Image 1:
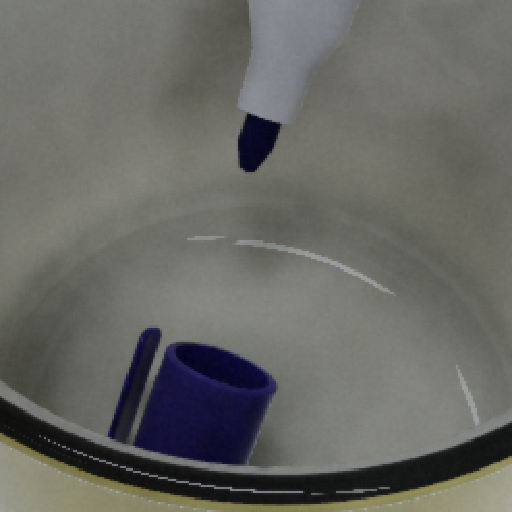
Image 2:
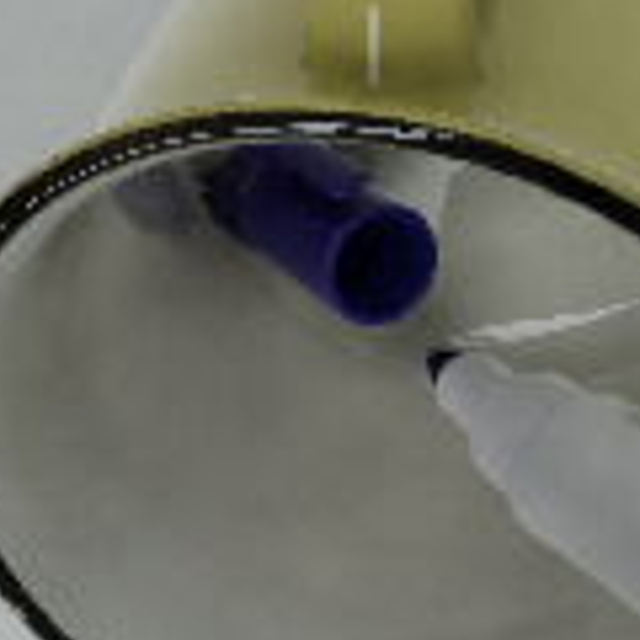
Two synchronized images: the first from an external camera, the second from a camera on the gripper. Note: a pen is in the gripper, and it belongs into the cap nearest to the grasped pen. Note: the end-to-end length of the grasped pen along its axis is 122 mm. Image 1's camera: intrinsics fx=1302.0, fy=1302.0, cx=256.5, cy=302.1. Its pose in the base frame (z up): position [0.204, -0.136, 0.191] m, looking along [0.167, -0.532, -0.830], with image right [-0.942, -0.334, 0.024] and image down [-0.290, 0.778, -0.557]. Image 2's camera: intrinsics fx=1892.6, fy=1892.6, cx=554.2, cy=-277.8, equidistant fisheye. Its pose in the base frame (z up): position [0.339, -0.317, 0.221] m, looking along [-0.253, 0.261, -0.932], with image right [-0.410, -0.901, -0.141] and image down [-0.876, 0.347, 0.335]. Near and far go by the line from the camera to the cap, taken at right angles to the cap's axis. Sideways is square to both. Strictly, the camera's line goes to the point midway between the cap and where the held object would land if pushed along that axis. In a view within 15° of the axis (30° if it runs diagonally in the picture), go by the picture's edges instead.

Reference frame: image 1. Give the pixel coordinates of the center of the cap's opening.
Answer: [222, 366]

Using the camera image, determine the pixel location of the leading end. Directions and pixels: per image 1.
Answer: [245, 172]

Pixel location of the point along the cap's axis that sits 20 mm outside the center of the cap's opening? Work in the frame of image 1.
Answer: [273, 227]

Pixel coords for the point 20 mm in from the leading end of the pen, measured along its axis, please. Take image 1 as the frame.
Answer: [299, 14]

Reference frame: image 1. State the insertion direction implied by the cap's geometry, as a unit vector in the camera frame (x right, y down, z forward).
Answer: [-0.34, 0.91, 0.25]

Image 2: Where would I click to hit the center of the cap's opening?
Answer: [382, 266]

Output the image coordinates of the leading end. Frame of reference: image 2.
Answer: [432, 356]

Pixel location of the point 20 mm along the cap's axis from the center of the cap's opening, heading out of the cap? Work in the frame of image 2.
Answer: [469, 324]

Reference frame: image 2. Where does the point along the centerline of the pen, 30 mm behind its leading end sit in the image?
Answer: [586, 472]

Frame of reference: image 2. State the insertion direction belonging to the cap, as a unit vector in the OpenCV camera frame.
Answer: [-0.55, -0.09, 0.83]

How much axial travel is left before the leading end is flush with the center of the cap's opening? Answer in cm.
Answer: 2.65 cm

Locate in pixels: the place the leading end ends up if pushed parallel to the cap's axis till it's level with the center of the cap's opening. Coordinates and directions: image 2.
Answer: [318, 274]

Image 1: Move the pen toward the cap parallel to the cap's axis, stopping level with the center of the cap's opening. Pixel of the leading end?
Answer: [176, 366]

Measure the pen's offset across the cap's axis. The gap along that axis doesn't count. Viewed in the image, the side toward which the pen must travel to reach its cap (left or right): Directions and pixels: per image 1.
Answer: Right

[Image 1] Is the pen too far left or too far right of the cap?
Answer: left

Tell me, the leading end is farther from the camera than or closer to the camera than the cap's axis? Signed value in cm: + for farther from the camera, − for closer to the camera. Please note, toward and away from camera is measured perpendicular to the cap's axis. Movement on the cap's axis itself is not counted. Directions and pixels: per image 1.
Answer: -0.64

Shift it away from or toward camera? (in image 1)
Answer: Away
